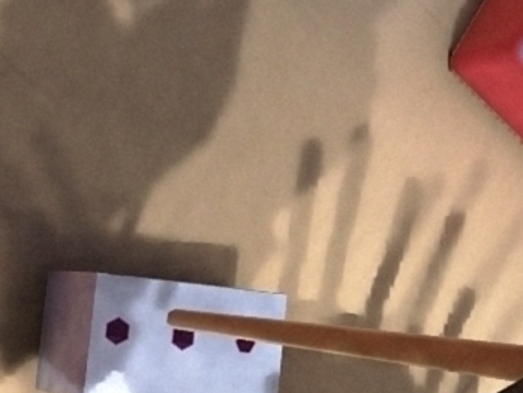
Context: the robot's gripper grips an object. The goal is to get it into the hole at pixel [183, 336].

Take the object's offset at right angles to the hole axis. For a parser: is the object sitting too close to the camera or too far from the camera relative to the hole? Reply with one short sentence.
It is too close to the camera.

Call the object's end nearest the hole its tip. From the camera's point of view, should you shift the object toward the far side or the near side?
The far side

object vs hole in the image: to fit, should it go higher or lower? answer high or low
low

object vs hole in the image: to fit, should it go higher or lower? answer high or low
low

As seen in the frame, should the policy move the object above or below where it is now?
Below

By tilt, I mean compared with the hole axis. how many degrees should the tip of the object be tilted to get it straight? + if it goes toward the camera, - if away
-4°
